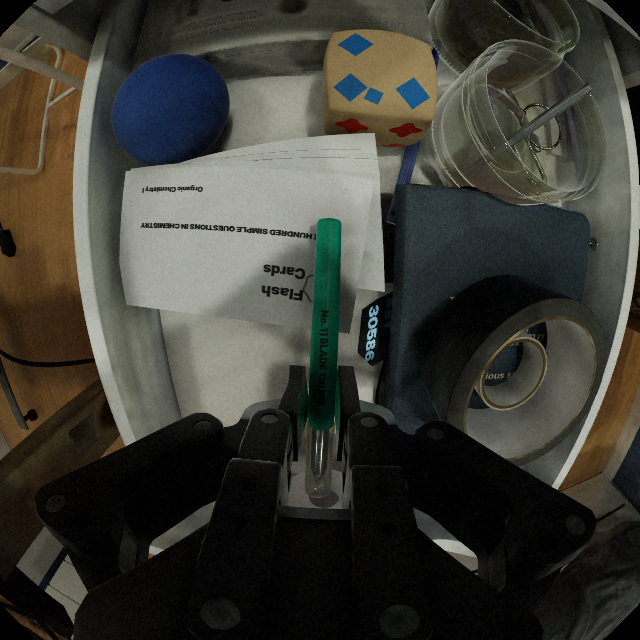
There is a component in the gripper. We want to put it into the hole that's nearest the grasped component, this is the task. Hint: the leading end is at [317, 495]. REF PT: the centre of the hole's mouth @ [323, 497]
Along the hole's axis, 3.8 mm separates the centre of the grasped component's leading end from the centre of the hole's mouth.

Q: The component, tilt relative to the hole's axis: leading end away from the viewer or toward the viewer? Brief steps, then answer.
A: If it were straight, the component would be seen about 39° from end-on
It's seen about 47° from end-on
Its rear end leans 47 - 39 = 8° away from the viewer, so its leading end points toward the viewer
Final answer: Toward

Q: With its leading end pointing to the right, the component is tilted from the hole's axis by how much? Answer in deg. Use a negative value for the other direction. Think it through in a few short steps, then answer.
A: Leading end at [317, 495]
50 mm back along its center line: [321, 413]
If it were straight, that would be at [322, 421]
The difference has a component of 1.3 px to the left
At about 2.31 px/mm, that's 1.3 / 2.31 = 0.6 mm
Its rear end leans asin(0.6 / 50) = 1° that way, so its leading end points to the right
Final answer: 1

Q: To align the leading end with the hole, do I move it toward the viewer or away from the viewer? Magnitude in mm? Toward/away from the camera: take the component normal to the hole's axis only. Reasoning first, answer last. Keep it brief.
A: Leading end at [317, 495], hole at [323, 497]
Gap along the axis ≈ 3.8 mm
Pushed straight in, it lands at [317, 499]
Its miss has a component of 2.3 px toward the viewer
Scale that way ≈ 1.4 px/mm
Offset = 2.3 / 1.4 = 1.6 mm
Final answer: Away, 1.6 mm

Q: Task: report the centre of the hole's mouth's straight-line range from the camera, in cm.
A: 16.6 cm

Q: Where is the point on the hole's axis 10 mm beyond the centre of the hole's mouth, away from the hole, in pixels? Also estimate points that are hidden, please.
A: [324, 486]

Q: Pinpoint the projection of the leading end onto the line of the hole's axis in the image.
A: [324, 493]
